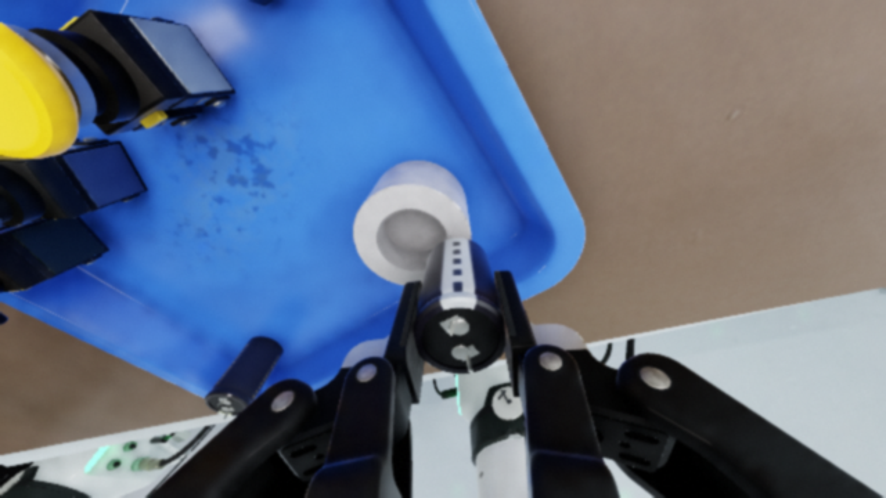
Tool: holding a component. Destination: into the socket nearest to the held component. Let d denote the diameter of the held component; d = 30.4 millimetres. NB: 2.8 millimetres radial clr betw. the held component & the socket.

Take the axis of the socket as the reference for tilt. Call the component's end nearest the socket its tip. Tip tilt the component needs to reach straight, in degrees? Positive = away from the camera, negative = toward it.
-9°
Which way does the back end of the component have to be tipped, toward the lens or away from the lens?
Away from the lens
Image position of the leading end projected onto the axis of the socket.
(410, 250)
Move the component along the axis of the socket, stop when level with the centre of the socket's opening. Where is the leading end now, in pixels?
(457, 256)
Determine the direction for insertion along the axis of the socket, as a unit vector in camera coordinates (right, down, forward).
[0.02, -0.53, 0.84]
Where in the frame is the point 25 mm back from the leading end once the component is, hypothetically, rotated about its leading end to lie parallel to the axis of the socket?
(459, 301)
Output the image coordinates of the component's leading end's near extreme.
(461, 237)
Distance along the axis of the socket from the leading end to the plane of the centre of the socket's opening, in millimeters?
8.3 mm
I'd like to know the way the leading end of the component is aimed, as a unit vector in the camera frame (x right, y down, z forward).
[0.04, -0.39, 0.92]
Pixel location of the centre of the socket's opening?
(412, 242)
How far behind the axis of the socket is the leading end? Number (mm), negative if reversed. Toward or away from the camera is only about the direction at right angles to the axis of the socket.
+6.8
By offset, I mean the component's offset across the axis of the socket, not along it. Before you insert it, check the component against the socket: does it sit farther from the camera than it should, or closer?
Farther
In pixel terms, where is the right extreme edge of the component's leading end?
(488, 268)
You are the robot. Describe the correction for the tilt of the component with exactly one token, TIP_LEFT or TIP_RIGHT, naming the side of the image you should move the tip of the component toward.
TIP_LEFT
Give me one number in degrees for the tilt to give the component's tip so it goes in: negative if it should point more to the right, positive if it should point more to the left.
+2°
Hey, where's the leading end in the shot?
(457, 266)
